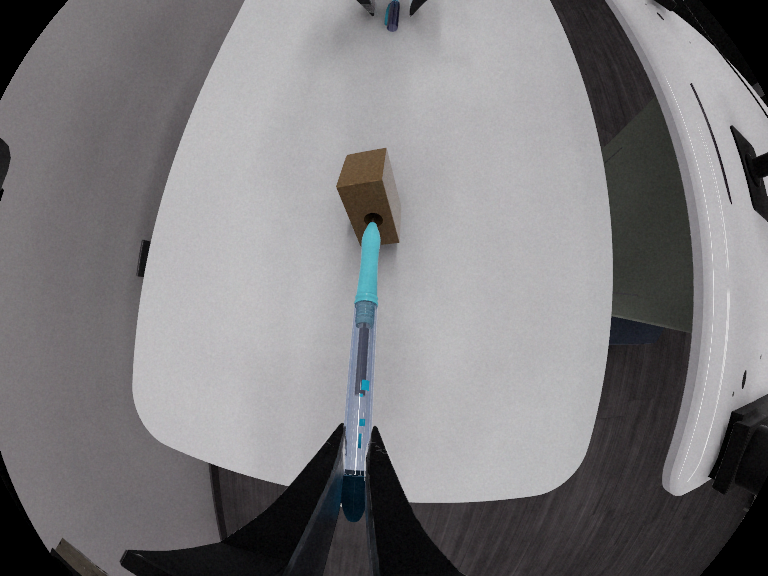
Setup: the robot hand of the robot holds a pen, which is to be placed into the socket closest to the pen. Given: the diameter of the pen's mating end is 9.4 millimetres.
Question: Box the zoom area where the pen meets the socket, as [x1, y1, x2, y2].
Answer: [320, 180, 420, 280]
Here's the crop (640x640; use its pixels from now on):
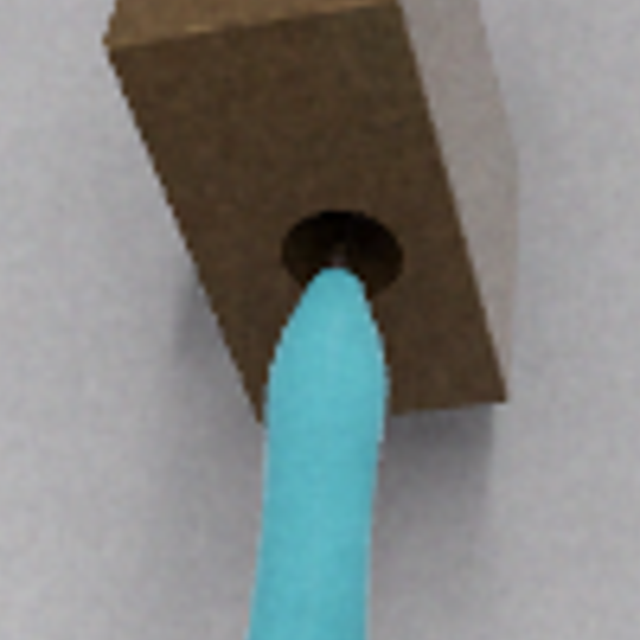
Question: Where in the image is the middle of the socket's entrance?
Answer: (342,256)
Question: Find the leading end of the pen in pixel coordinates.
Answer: (339,246)
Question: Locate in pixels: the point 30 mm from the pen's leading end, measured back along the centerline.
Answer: (316,519)
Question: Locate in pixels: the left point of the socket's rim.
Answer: (281,248)
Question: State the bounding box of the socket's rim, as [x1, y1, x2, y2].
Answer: [281, 210, 402, 300]
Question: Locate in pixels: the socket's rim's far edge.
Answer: (335,300)
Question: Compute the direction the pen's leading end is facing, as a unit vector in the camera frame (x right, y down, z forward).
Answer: [0.03, -0.83, 0.55]
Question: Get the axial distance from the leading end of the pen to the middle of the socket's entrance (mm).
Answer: 10 mm
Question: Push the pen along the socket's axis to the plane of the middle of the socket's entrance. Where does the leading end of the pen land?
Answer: (349,176)
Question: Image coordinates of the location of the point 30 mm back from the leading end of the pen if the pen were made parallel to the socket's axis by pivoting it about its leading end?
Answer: (300,511)
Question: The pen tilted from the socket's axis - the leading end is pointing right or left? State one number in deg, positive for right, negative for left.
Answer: -2
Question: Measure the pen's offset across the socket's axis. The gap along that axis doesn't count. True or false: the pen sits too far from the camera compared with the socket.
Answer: False
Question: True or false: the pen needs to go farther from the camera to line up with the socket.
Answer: True
